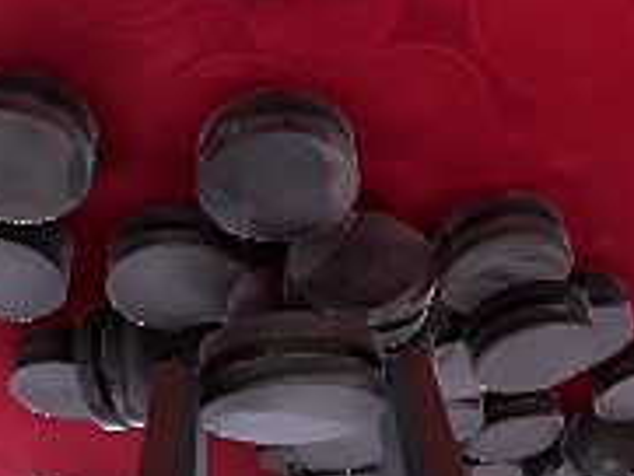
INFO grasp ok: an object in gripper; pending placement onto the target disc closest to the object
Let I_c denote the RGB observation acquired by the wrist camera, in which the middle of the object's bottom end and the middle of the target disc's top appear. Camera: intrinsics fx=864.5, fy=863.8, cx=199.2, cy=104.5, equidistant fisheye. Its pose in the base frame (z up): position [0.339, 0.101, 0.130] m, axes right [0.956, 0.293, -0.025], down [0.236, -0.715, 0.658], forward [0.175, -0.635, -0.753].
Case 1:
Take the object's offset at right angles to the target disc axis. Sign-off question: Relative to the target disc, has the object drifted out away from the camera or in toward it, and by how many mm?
Out away from the camera, 5 mm

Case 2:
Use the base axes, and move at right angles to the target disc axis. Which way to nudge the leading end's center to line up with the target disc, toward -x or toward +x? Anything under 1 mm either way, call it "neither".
-x

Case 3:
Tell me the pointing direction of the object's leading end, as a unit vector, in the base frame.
[-0.06, 0.14, -0.99]

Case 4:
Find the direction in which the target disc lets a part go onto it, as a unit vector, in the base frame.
[0.00, 0.00, -1.00]

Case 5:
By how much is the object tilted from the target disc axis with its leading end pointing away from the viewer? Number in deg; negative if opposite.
-9.0

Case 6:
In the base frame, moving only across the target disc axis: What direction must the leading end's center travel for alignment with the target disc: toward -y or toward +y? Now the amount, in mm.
+y, 4 mm

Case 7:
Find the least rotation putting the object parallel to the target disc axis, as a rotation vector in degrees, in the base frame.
[-8, -4, 0]

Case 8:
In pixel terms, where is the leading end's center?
(290,350)

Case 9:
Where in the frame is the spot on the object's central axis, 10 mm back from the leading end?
(292,401)

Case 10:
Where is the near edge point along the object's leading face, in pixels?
(288,310)

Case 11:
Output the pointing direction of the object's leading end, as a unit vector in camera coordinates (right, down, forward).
[0.00, -0.77, 0.64]

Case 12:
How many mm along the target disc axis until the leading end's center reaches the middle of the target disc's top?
35 mm

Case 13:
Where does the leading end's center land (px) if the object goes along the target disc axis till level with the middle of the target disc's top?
(282,206)
